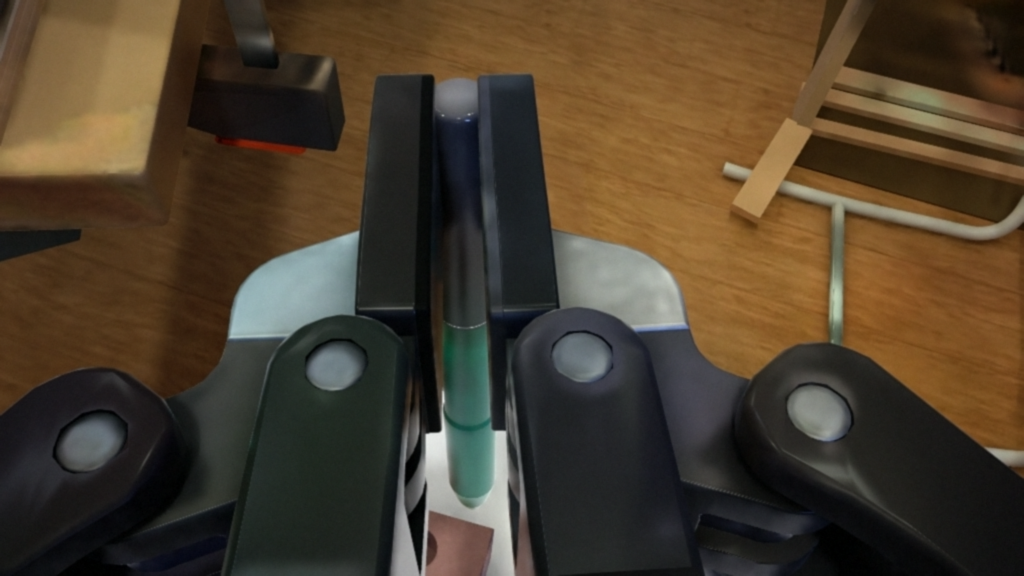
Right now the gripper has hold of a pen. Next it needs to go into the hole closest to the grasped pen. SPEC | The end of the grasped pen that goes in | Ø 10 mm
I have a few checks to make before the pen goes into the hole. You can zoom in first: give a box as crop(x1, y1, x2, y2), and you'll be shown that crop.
crop(380, 306, 650, 576)
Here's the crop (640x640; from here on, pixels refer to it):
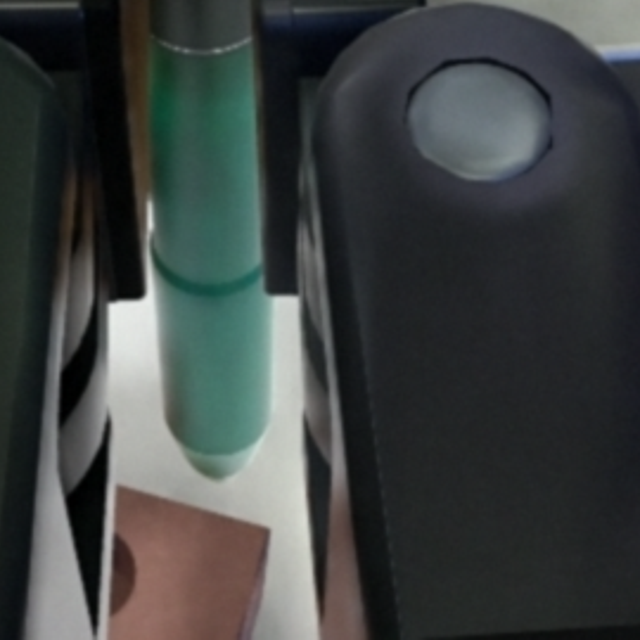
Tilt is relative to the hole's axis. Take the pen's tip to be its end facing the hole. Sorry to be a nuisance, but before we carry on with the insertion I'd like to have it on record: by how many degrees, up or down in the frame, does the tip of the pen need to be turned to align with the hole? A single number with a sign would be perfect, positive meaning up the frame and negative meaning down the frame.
+6.5°
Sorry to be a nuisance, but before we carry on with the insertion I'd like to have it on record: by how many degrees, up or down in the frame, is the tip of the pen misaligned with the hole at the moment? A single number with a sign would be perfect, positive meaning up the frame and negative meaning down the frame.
-6.5°
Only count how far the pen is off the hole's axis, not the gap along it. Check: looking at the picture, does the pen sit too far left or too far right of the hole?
Too far right
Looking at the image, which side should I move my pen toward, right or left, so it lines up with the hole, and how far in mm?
Left, 14.1 mm
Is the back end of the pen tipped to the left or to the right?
left
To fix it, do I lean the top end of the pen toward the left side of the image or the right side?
Right side
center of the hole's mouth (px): [87, 574]
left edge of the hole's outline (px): [38, 573]
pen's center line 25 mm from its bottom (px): [215, 343]
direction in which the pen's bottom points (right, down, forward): [-0.02, 0.62, 0.78]
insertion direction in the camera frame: [-0.05, 0.53, 0.85]
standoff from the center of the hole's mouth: 37.7 mm
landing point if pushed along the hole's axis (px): [215, 575]
